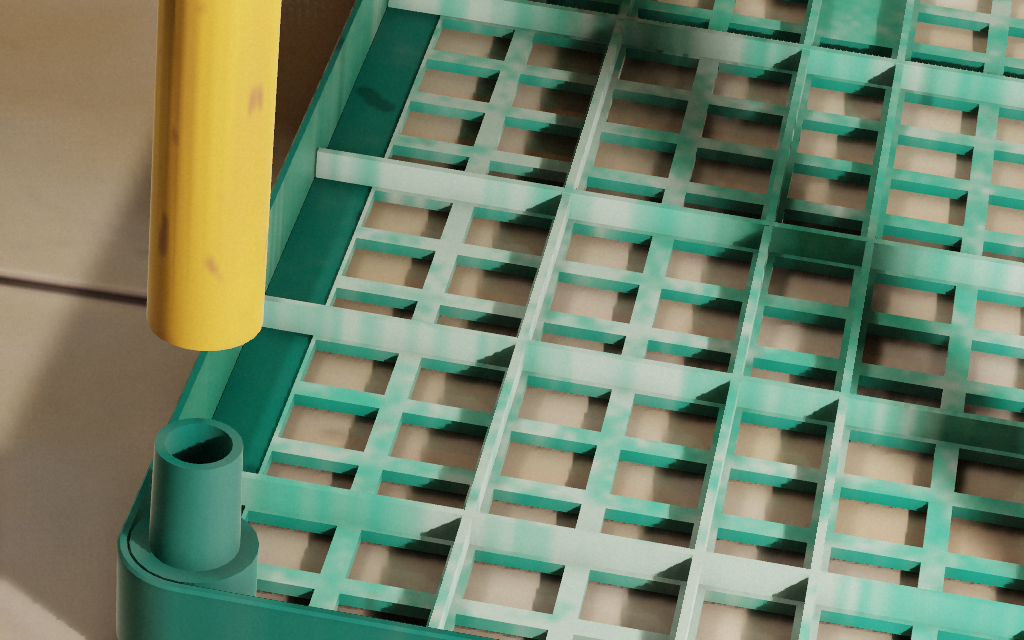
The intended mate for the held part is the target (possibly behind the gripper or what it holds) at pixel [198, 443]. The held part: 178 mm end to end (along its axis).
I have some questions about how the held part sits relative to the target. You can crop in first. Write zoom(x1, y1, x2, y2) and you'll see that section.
zoom(0, 20, 620, 640)
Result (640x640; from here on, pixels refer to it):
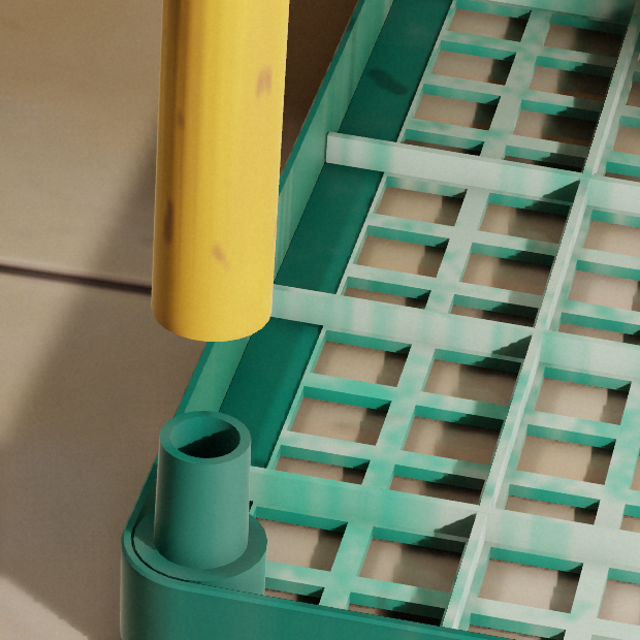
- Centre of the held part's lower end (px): [211, 308]
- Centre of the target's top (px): [205, 437]
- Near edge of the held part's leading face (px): [209, 341]
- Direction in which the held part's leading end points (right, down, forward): [-0.09, 0.84, 0.54]
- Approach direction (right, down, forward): [-0.08, 0.83, 0.56]
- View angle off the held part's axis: 57°
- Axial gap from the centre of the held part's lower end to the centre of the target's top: 33.7 mm
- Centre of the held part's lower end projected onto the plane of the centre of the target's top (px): [203, 474]
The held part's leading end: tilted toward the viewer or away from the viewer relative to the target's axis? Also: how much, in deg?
Toward, 1°
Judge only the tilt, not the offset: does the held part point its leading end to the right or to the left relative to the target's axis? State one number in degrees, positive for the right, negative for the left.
0
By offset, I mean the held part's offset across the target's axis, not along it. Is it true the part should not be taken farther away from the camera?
No
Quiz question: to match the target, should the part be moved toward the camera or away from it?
Away from it
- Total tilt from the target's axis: 1°
